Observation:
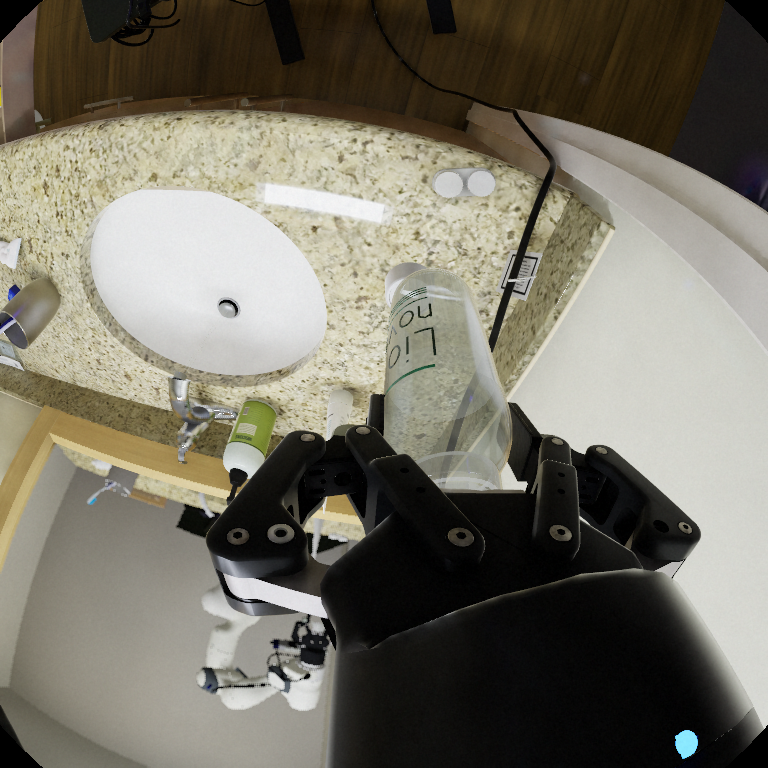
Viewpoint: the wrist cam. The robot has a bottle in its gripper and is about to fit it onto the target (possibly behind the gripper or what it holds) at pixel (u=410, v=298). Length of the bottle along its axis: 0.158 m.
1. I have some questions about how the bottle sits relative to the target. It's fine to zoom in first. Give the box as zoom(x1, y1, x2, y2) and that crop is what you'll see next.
zoom(300, 220, 530, 450)
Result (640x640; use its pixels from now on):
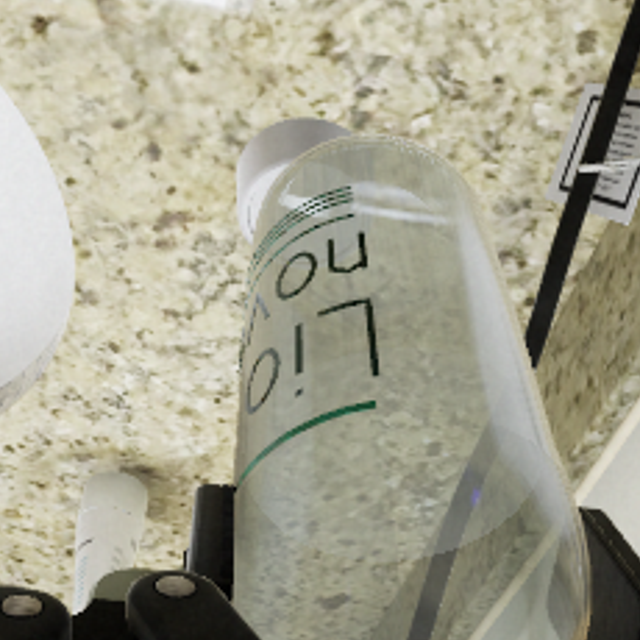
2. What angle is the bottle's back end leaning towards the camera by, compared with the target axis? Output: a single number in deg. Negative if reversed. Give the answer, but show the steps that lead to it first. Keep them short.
If it were straight, the bottle would be seen about 34° from end-on
It's seen about 32° from end-on
Its back end leans 34 - 32 = 2° nearer to the camera, so its leading end points further from the camera
Final answer: 2
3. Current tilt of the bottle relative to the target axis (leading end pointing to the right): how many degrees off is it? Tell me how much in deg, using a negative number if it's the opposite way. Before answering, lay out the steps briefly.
Leading end at (369, 231)
50 mm back along its center line: (384, 360)
If it were straight, that would be at (381, 366)
The difference has a component of 3.3 px to the right
At about 4.88 px/mm, that's 3.3 / 4.88 = 0.7 mm
Its back end leans asin(0.7 / 50) = 1° that way, so its leading end points to the left
Final answer: -1
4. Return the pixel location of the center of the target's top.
(306, 217)
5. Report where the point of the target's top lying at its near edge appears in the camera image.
(301, 159)
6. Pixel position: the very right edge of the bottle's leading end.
(479, 226)
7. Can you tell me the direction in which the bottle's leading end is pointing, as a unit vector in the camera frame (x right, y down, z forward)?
[0.04, -0.71, 0.71]
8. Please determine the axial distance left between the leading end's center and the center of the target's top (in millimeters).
5.8 mm
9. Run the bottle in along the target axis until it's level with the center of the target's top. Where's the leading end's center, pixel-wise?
(367, 218)
